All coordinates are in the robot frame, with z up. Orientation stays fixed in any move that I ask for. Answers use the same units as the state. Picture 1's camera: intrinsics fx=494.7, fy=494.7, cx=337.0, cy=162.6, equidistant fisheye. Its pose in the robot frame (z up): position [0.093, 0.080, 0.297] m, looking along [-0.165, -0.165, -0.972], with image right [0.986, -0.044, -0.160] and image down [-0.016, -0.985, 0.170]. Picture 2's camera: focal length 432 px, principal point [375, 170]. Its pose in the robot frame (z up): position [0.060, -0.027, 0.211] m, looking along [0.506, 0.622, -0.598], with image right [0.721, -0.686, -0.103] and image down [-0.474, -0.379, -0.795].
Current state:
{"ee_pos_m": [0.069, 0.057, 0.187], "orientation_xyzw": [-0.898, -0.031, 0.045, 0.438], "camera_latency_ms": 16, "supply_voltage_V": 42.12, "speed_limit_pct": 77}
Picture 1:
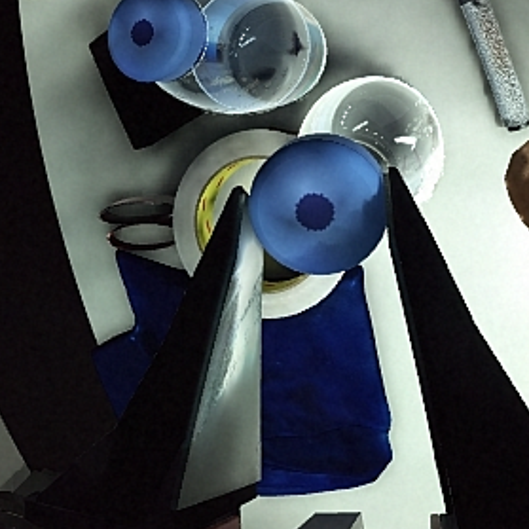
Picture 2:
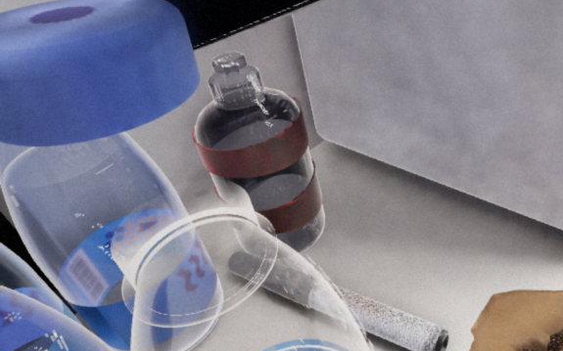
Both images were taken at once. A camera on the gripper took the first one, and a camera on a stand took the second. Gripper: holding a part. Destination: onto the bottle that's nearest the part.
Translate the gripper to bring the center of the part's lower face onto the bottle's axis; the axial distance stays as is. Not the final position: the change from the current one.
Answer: [0.002, -0.003, 0.000]
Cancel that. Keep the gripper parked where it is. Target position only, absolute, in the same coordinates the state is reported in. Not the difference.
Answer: [0.069, 0.057, 0.187]
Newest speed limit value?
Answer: 77%
